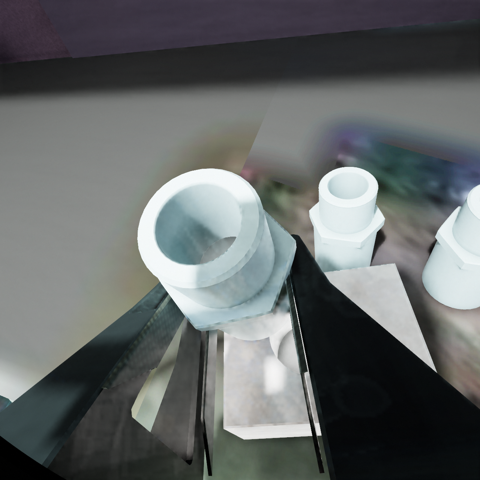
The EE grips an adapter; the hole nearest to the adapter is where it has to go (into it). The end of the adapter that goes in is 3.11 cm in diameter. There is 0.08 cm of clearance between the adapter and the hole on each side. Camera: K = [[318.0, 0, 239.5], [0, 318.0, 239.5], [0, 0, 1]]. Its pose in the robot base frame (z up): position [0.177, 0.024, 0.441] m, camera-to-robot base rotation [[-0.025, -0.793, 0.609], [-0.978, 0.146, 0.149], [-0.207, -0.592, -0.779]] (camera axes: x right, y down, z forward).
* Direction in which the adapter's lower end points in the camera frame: [0.20, 0.39, 0.90]
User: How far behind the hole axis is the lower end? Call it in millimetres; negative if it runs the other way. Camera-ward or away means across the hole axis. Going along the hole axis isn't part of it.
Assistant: 9
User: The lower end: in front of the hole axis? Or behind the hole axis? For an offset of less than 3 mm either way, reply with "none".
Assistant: Behind
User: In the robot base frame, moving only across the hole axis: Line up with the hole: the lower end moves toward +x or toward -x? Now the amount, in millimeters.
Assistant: -x, 6 mm
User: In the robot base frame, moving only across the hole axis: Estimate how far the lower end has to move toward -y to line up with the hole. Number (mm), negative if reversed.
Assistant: 19
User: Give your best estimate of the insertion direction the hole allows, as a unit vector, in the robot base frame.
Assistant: [0.00, 0.00, -1.00]
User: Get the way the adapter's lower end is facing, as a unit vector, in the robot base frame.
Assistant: [0.24, -0.01, -0.97]
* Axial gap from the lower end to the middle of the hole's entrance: 26 mm
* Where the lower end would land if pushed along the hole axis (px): (262, 323)
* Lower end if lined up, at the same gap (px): (306, 305)
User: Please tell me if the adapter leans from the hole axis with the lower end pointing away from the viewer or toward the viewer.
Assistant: Away
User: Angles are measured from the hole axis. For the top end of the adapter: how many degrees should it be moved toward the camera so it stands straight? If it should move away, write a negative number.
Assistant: -14°
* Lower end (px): (251, 295)
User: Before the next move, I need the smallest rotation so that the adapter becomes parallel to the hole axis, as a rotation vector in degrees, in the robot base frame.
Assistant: [0, 14, 0]
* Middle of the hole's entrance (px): (309, 333)
